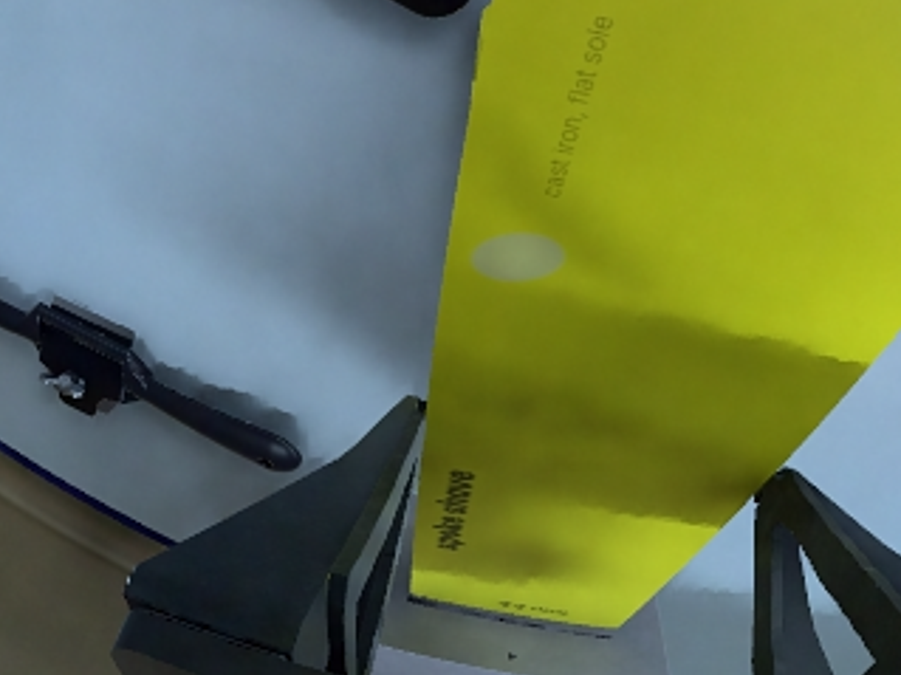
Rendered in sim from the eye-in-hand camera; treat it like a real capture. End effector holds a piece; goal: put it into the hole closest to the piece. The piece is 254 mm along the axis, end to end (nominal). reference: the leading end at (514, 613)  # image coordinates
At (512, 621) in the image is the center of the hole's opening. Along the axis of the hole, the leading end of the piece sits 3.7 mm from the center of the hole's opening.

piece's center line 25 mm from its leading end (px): (525, 595)
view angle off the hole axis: 41 degrees
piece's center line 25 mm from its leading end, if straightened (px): (532, 569)
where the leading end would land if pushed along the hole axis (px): (512, 619)
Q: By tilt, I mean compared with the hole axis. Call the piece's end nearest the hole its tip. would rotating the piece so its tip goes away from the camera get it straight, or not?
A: no
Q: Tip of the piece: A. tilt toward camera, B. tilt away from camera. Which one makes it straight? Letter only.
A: A
